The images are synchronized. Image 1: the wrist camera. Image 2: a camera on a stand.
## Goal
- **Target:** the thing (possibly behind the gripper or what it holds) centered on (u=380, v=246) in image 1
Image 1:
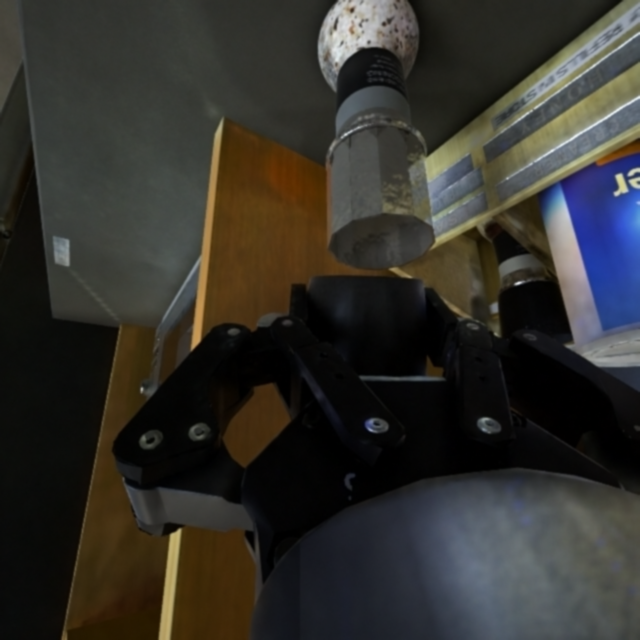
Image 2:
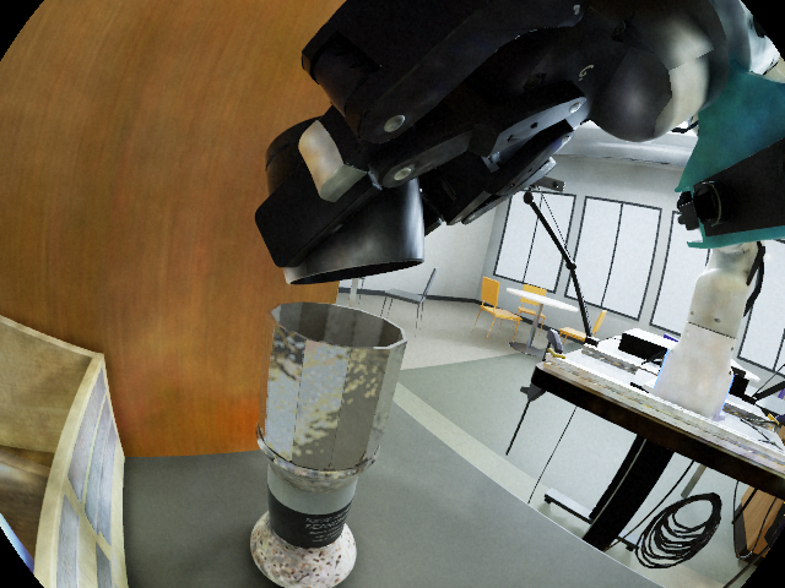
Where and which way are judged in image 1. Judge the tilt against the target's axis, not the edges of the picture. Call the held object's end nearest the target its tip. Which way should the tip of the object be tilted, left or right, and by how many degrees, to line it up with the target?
Left, 6 degrees
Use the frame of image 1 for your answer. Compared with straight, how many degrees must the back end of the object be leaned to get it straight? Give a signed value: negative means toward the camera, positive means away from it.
-23°
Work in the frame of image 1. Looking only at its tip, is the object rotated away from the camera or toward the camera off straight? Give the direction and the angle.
Toward the camera, 23°
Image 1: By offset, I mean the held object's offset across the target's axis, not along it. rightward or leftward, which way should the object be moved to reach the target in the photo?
rightward
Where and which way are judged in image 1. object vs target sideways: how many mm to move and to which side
8.1 mm, right
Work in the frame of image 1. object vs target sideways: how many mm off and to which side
8.1 mm, left
